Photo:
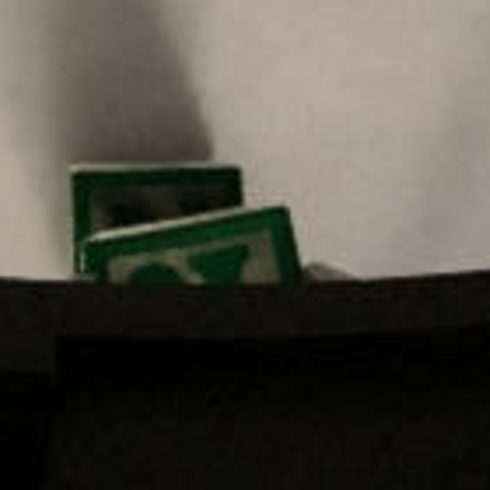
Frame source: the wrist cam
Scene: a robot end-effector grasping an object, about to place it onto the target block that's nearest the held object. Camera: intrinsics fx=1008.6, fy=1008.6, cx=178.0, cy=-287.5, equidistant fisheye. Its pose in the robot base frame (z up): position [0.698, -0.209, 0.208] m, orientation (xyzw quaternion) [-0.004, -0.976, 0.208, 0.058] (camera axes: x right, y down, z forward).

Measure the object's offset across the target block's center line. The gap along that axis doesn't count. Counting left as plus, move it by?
6.6 mm
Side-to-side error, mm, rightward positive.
6.6 mm
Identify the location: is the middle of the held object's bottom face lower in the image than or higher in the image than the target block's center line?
Lower
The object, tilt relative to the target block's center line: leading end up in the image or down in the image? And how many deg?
Unclear from this view: probably between 13 deg up and 20 deg down. A closer look or another angle would help.
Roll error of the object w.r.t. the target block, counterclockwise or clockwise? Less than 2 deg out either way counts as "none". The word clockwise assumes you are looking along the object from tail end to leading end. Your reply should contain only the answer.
Counterclockwise
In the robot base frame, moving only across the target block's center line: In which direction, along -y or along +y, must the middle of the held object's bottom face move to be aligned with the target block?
-y
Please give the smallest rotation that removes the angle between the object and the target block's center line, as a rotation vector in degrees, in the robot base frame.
[-3, -7, 0]
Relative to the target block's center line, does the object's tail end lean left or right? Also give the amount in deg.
Unclear from this view: probably between 18 deg left and 15 deg right. I'd look again from closer, or from another side.
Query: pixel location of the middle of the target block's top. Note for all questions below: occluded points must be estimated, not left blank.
(160, 251)
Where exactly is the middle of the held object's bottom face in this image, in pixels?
(201, 300)
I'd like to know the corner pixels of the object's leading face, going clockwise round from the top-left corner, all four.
(96, 232), (273, 200), (308, 364), (129, 397)
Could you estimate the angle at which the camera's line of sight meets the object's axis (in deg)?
7
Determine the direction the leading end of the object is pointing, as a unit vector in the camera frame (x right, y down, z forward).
[0.01, 0.45, 0.89]
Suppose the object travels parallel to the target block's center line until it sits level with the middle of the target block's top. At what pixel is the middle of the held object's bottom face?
(199, 297)
